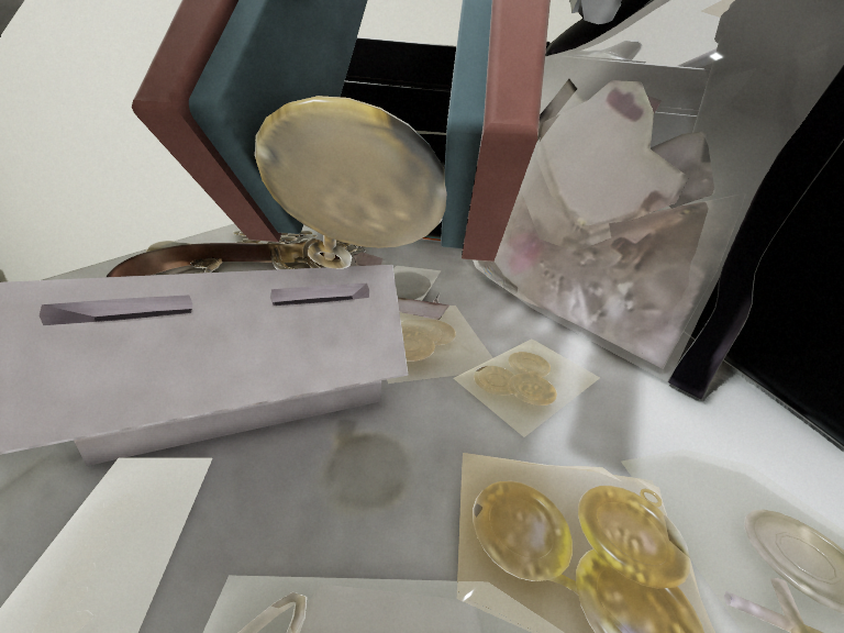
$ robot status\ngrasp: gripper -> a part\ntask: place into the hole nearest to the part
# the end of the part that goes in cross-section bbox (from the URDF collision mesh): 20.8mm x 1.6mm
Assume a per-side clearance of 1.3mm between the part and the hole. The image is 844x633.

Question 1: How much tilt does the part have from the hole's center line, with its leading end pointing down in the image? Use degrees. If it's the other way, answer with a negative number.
9
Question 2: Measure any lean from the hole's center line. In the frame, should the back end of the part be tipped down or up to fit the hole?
down
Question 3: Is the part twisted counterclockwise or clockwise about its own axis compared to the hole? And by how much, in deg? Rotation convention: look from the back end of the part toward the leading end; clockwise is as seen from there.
clockwise, 20°
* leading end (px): (326, 264)
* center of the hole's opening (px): (322, 293)
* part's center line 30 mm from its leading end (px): (379, 129)
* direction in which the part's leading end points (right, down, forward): [-0.41, 0.26, 0.87]
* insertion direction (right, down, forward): [-0.40, 0.12, 0.91]
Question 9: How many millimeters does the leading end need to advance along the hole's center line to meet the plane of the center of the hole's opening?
Unclear when looking along the axis: about 18 to 29 mm. A look from the side would settle it.
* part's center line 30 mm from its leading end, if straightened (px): (374, 173)
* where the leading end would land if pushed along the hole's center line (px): (312, 292)
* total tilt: 9°
